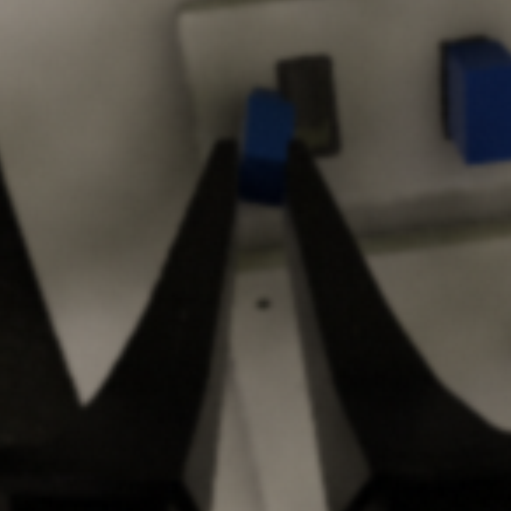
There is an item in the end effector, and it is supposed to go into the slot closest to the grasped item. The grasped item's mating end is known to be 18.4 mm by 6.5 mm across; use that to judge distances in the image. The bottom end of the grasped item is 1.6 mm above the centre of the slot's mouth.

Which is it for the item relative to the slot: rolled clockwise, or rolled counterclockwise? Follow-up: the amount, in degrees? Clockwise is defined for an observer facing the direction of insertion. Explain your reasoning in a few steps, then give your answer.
Across its leading end, its midline runs from (244, 125) to (274, 130)
Matched to the slot, that would run from (244, 129) to (274, 125)
So it's rolled about 19° clockwise
Answer: 19° clockwise
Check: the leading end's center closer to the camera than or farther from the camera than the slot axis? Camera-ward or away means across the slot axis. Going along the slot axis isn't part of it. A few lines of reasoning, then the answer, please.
Leading end at (259, 127), slot at (308, 109)
Gap along the axis ≈ 1.6 mm
Pushed straight in, it lands at (259, 124)
Its miss has a component of 9.9 px farther from the camera
Scale that way ≈ 4.19 px/mm
Offset = 9.9 / 4.19 = 2.4 mm
Answer: Farther
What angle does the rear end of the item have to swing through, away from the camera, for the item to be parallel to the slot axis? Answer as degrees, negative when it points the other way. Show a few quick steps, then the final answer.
If it were straight, the item would be seen about 24° from end-on
It's seen about 23° from end-on
Its rear end leans 24 - 23 = 1° closer to the camera, so its leading end points farther from the camera
Answer: 1
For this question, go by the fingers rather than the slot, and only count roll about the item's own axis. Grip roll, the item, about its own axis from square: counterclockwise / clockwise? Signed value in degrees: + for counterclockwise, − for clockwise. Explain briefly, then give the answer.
Across its leading end, its midline runs from (244, 125) to (274, 130)
Square in the fingers, that would run from (244, 128) to (274, 127)
So it's rolled about 12° clockwise
Answer: -12
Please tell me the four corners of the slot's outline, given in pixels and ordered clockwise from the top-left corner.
(286, 69), (321, 65), (330, 146), (296, 151)
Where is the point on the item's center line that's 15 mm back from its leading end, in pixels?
(261, 156)
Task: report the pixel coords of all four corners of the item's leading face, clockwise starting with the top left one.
(253, 85), (283, 91), (265, 168), (236, 163)
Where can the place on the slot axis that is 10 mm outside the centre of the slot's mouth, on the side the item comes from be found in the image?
(312, 128)
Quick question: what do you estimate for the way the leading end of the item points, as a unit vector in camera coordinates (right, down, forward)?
[-0.04, -0.46, 0.89]
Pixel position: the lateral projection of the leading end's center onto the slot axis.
(309, 112)
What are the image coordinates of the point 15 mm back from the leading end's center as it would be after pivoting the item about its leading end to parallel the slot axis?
(260, 158)
